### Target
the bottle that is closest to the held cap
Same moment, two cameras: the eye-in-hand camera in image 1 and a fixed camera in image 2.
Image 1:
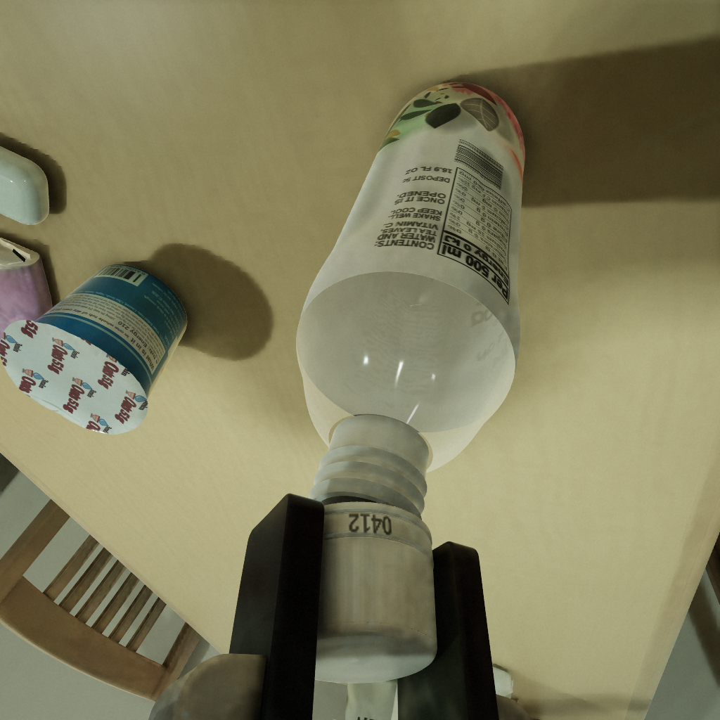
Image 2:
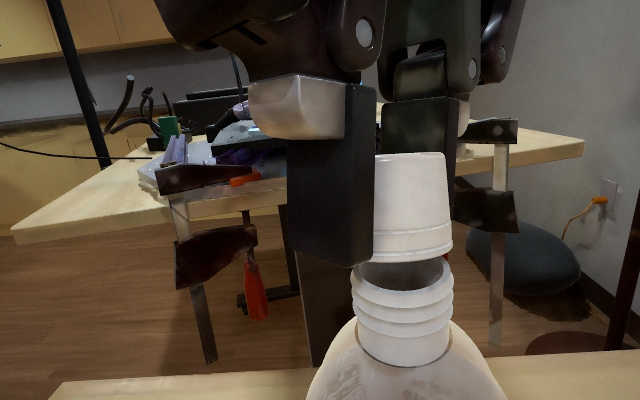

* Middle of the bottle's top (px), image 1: (361, 522)
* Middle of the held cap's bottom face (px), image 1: (355, 541)
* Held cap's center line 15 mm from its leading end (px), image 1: (356, 613)
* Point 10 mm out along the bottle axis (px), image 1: (350, 564)
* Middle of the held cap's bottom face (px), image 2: (386, 245)
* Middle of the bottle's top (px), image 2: (400, 266)
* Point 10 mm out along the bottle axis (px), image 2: (399, 232)
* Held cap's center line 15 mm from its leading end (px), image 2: (384, 188)
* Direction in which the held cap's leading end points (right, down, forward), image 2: [0.05, 0.99, 0.11]
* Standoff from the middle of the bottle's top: 0.61 cm
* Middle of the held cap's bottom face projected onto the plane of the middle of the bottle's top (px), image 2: (387, 265)
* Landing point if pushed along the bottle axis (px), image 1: (362, 515)
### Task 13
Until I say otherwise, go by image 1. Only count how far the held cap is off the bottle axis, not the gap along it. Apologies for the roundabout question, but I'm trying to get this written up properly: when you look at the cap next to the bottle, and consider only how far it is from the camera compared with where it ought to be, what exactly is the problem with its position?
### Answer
It's too close to the camera
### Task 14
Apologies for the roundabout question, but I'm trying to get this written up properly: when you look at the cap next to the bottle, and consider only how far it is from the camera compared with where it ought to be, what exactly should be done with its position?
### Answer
Move it farther from the camera
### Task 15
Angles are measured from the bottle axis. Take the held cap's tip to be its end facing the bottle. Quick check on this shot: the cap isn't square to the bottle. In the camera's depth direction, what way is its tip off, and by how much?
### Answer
Away from the camera, 2.7°
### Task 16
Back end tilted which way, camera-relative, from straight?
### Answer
Toward the camera.
